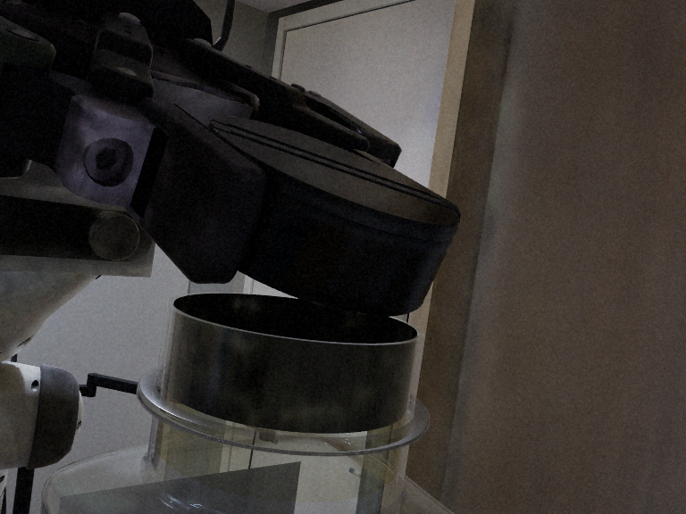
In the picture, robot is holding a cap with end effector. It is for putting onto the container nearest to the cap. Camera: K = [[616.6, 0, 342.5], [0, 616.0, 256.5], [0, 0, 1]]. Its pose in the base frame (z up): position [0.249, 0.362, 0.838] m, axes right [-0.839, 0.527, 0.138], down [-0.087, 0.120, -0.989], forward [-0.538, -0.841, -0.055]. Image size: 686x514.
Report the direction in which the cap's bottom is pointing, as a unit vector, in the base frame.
[0.07, -0.34, -0.94]
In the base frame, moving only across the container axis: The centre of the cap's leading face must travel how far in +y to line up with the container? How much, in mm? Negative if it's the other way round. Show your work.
Move right ≈ 0.2 mm, along [-0.87, 0.49, 0.00]
Move away from the camera ≈ -12.2 mm, along [-0.49, -0.87, 0.00]
y: 0.2 × 0.49 + -12.2 × -0.87 = 10.7 mm
So: 10.7
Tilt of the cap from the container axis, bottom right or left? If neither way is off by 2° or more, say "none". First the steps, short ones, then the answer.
Bottom at (305, 250)
20 mm back along its center line: (339, 165)
If it were straight, that would be at (317, 159)
The difference has a component of 21.5 px right
At about 4.69 px/mm, that's 21.5 / 4.69 = 4.6 mm
Its back end leans asin(4.6 / 20) = 13° that way, so its bottom points left
So: Left
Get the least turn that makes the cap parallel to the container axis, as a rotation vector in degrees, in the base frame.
[20, 4, 0]
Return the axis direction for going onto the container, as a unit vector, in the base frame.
[0.00, 0.00, -1.00]
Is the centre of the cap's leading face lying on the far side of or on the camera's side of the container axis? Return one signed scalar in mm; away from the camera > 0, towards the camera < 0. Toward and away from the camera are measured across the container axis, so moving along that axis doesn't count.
12.2
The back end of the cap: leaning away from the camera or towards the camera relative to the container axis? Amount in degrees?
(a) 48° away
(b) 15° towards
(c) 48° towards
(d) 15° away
b
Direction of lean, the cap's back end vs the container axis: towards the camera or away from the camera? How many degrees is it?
Towards, 15°
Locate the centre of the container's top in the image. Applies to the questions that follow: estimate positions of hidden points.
(297, 314)
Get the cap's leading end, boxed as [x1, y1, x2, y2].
[179, 196, 422, 318]
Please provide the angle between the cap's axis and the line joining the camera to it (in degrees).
72°
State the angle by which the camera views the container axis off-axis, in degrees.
81°
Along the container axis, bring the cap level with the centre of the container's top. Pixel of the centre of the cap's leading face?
(297, 305)
